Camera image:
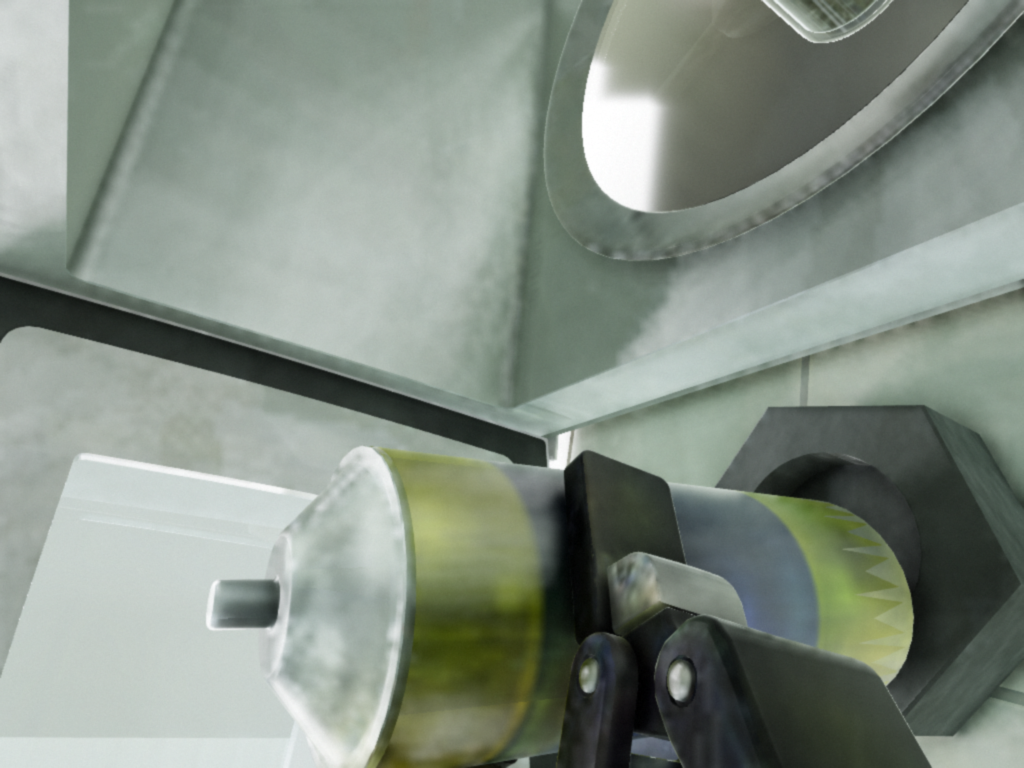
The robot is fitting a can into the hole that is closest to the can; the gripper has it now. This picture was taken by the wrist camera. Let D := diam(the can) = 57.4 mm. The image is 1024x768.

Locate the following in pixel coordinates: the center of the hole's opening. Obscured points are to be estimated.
[818, 545]

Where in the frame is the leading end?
[811, 597]

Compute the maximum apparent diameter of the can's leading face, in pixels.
213 px

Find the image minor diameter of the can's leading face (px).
172 px

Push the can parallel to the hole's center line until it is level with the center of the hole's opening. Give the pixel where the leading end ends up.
[841, 602]

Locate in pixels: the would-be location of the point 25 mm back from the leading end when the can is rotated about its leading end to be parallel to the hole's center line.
[758, 586]

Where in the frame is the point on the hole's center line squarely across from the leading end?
[789, 537]

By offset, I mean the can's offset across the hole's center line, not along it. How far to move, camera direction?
10 mm away from the camera.

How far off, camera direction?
10 mm too close to the camera.

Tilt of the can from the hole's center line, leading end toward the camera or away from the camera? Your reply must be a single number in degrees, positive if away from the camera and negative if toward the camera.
0

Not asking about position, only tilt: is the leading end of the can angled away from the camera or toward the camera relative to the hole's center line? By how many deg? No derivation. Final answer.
0°

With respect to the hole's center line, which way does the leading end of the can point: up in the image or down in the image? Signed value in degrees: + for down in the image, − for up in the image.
-7

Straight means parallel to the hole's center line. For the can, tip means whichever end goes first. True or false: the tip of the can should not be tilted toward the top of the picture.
True

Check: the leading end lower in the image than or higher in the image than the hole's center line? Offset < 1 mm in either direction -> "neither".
lower

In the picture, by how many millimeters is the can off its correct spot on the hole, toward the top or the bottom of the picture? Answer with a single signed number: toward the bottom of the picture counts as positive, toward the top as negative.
+16 mm
